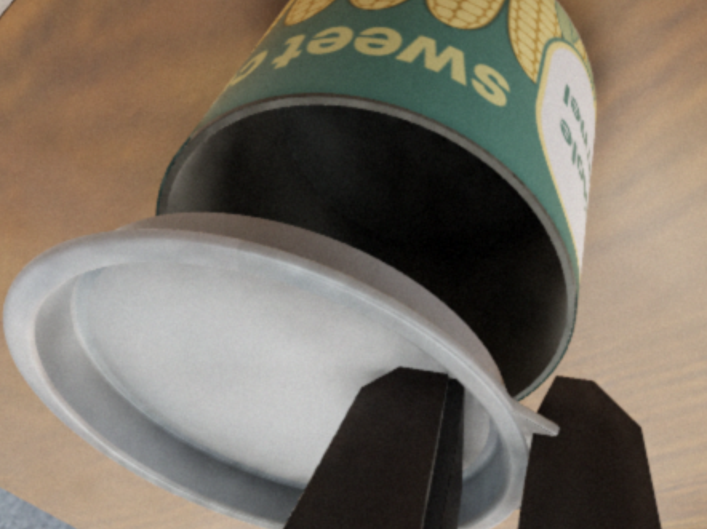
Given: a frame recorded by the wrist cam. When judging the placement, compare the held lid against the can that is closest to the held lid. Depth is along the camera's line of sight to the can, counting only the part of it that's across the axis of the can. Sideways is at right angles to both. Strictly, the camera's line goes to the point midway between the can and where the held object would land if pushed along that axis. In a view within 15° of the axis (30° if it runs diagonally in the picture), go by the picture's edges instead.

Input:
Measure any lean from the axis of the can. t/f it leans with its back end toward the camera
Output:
false
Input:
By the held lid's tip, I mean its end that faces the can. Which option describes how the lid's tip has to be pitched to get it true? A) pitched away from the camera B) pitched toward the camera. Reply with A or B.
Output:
A
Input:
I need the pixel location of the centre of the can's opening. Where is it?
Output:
(365, 295)
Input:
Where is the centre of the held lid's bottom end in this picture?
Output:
(295, 384)
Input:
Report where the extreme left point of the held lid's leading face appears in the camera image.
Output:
(71, 301)
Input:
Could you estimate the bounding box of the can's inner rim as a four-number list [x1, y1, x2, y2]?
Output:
[166, 106, 567, 419]
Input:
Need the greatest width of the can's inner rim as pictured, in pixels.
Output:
419 px
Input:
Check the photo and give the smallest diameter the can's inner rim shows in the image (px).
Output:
290 px
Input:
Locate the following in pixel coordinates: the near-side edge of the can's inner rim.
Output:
(434, 130)
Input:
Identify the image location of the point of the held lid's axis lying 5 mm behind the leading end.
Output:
(283, 414)
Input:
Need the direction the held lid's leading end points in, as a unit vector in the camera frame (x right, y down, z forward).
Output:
[0.19, -0.81, 0.56]
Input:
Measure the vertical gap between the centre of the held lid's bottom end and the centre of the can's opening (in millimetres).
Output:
20.2 mm
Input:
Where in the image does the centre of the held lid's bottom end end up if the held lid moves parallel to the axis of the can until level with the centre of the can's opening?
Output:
(336, 284)
